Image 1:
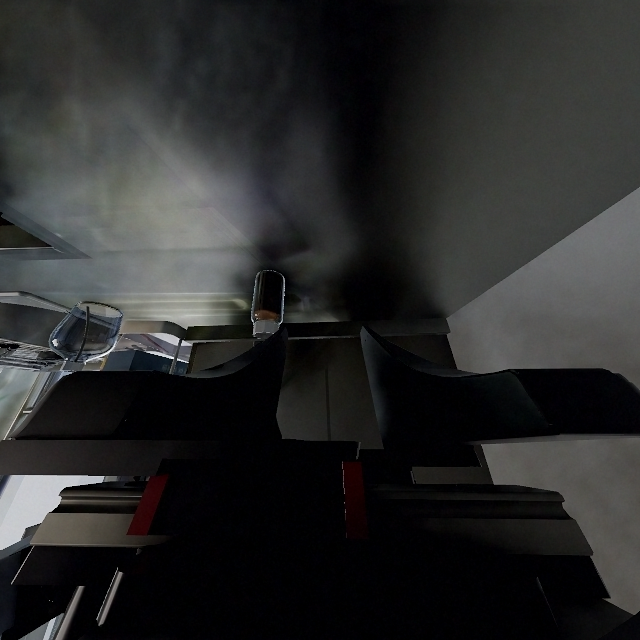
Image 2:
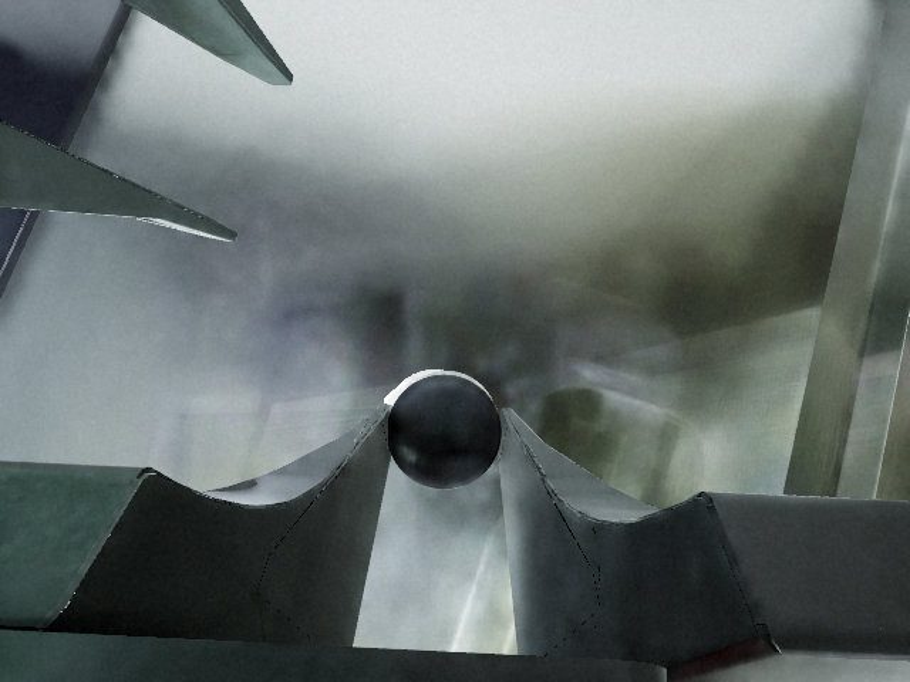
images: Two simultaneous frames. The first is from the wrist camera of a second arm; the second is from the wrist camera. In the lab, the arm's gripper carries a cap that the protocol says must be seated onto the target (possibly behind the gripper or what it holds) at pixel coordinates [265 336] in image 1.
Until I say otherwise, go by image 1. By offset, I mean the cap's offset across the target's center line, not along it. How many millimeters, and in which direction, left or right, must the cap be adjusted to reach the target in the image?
4 mm, left

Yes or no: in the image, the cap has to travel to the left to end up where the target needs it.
Yes

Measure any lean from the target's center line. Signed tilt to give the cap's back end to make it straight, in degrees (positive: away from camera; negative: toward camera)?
-11°

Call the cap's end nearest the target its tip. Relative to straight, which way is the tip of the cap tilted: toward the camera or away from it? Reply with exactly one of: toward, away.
toward

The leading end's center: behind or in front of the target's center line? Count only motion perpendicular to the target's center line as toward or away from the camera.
Behind

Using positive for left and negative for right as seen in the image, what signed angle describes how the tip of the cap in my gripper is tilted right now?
-3°

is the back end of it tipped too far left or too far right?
left
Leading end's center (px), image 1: (268, 342)
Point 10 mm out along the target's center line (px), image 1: (264, 343)
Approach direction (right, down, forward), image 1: [-0.03, -0.92, 0.40]
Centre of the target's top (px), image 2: (420, 416)
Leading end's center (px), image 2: (445, 422)
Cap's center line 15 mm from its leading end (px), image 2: (444, 430)
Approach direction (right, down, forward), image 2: [0.14, 0.17, 0.98]
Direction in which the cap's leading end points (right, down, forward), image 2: [0.01, 0.02, 1.00]
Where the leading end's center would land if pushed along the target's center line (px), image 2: (448, 422)
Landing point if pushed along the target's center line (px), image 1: (268, 338)

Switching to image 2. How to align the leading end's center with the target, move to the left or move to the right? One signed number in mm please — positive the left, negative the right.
10

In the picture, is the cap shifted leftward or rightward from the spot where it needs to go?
It's shifted rightward.
